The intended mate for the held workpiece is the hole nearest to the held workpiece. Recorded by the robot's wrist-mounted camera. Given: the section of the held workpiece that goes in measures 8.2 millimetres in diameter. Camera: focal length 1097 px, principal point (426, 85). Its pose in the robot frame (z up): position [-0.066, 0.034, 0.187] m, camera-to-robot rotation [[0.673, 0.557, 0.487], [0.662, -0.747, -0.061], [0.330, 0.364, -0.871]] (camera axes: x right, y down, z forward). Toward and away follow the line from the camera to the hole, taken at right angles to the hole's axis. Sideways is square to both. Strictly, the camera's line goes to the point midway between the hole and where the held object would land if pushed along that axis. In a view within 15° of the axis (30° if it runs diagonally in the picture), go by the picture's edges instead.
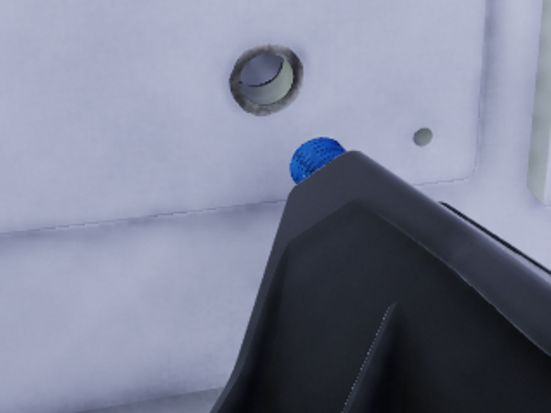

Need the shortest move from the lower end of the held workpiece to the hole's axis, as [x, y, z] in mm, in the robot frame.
[1.5, -1.1, 0.0]
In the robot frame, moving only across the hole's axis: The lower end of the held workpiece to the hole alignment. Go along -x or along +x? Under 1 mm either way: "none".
+x
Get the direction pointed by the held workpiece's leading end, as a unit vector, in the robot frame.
[-0.01, -0.09, -1.00]
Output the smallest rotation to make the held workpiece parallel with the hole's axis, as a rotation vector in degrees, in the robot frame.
[5, -1, 0]
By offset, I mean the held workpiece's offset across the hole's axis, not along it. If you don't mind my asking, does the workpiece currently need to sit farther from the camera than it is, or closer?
farther
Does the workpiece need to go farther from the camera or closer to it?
Farther from the camera, by 1.8 mm.
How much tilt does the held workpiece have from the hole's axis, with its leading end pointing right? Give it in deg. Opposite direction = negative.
-5
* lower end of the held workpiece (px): (317, 162)
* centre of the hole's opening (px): (266, 80)
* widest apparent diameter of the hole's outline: 56 px
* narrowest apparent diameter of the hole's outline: 50 px
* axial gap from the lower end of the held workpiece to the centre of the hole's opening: 3.65 cm
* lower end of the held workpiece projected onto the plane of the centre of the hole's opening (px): (264, 70)
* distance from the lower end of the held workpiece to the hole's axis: 0.18 cm
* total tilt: 5°
